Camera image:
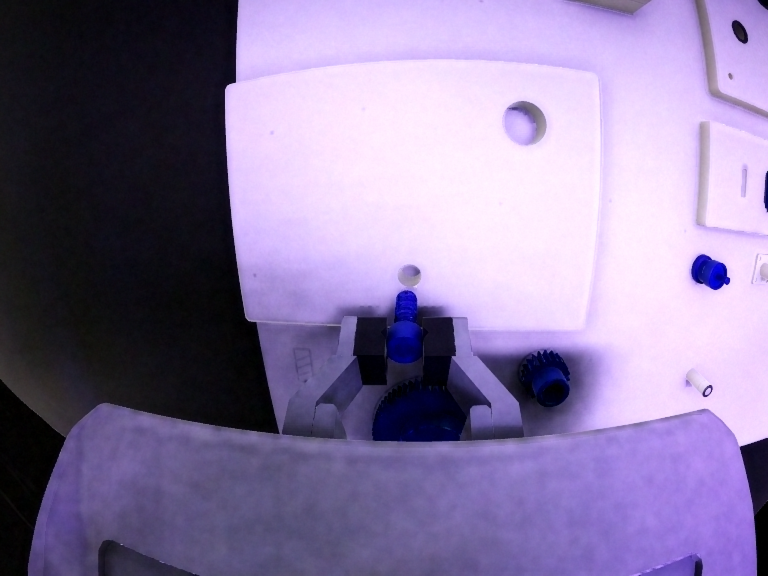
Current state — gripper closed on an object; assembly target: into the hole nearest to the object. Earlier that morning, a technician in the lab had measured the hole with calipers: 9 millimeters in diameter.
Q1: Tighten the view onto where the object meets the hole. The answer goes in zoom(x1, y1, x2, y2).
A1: zoom(340, 230, 480, 370)
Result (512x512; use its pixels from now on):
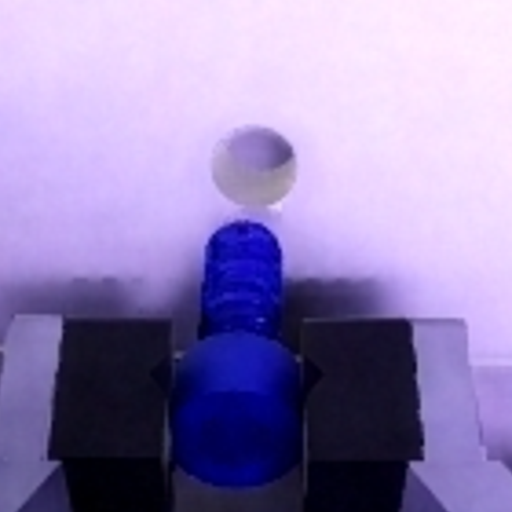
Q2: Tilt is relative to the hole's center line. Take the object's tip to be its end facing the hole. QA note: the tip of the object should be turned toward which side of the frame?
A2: Right
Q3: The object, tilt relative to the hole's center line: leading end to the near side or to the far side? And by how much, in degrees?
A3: Near side, 15.6°
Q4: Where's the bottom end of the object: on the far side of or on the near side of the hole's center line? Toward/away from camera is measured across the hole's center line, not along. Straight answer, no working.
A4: Far side
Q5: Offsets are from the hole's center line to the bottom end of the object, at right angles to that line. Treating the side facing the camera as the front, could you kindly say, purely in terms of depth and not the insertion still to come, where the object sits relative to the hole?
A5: Behind it
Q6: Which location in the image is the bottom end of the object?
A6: (244, 251)
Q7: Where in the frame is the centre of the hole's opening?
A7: (254, 167)
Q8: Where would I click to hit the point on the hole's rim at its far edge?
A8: (245, 207)
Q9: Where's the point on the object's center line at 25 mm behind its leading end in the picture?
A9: (238, 415)
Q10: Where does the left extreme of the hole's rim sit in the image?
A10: (212, 158)
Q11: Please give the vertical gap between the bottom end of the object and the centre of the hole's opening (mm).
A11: 2 mm
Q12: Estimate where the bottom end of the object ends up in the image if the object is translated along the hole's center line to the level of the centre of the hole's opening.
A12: (245, 245)
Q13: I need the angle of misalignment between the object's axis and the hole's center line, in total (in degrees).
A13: 16.8°
